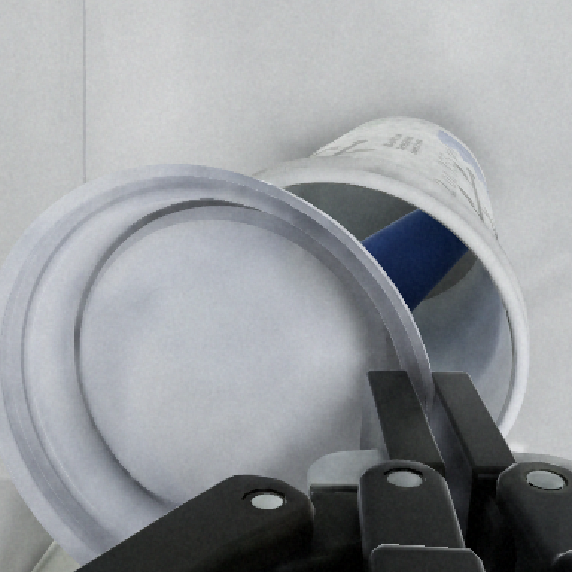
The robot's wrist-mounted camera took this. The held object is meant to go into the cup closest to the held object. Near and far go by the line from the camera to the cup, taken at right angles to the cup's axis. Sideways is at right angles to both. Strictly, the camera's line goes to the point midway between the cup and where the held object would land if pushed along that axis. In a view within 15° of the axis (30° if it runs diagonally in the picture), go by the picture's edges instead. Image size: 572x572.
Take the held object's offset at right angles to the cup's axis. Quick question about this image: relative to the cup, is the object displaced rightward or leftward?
It's displaced leftward.
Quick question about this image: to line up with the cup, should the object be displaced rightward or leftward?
It should be displaced rightward.
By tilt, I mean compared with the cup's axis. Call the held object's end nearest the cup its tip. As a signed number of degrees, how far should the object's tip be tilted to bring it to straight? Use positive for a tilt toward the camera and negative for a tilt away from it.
+4°
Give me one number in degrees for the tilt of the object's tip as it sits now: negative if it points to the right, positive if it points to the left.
-7°
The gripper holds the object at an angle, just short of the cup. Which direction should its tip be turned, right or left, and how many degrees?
Left, 7 degrees
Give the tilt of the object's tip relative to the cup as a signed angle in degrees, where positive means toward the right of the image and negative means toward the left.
+7°
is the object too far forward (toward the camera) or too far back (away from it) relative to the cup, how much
too far forward, 4 mm
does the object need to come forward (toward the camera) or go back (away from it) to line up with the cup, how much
back, 4 mm
